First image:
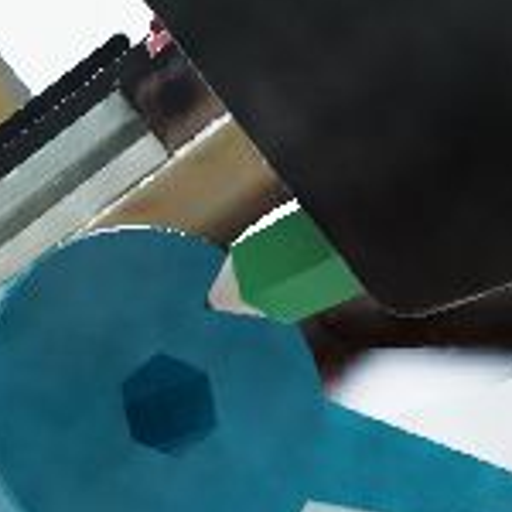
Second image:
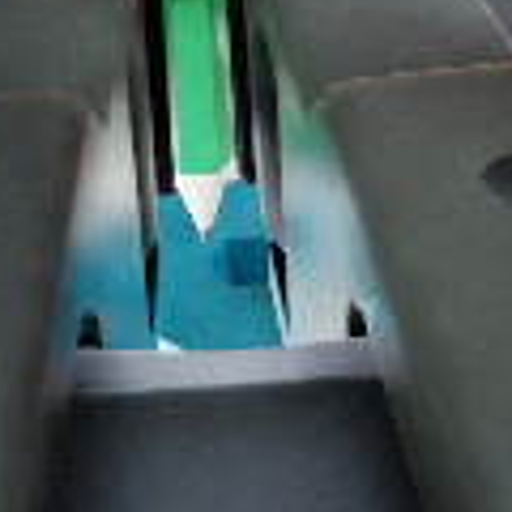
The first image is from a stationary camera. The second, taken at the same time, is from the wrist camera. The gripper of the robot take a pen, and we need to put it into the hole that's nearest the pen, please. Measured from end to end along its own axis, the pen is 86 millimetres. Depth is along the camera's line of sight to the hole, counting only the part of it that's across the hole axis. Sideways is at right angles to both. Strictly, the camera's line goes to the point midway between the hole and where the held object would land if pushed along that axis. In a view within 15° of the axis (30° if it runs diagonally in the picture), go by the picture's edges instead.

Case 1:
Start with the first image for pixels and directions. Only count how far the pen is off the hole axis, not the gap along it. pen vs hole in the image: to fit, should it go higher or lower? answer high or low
low
